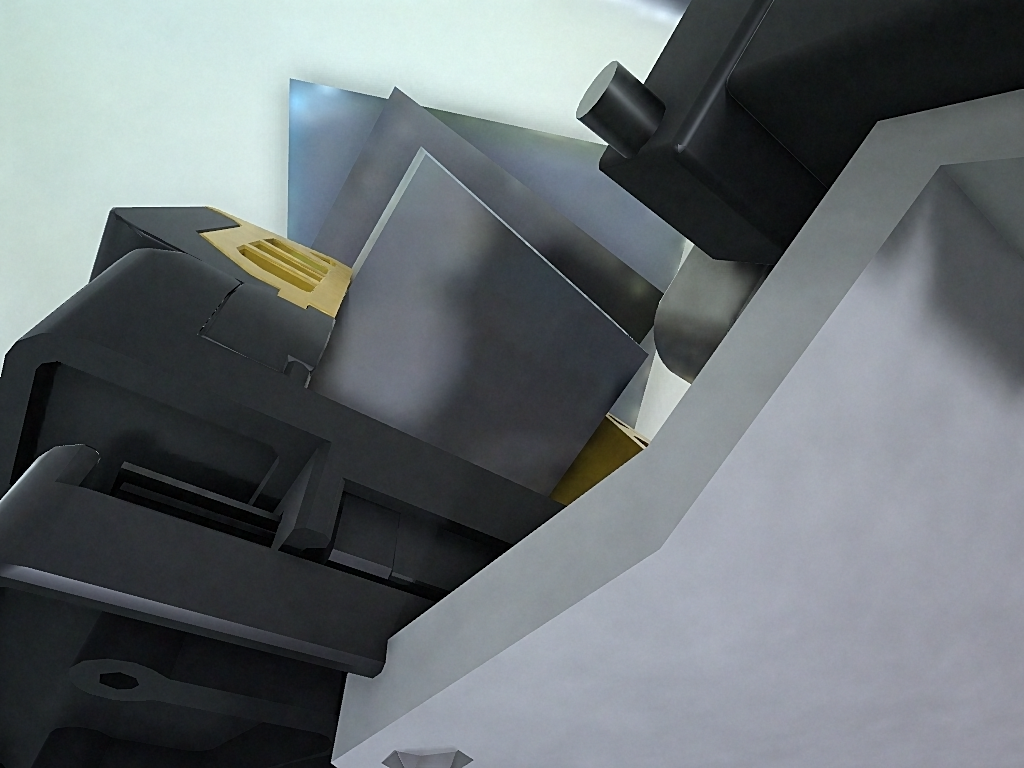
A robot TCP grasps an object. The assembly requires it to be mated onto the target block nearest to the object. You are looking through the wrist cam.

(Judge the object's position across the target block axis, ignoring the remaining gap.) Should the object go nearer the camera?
Yes

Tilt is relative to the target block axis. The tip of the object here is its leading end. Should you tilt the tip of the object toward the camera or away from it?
away

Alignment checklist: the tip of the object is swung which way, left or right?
left

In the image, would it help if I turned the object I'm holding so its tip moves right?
Yes

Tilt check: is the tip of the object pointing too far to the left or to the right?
left

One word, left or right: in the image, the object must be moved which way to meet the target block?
right

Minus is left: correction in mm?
6.3 mm

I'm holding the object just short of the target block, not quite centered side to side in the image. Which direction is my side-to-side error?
Leftward.
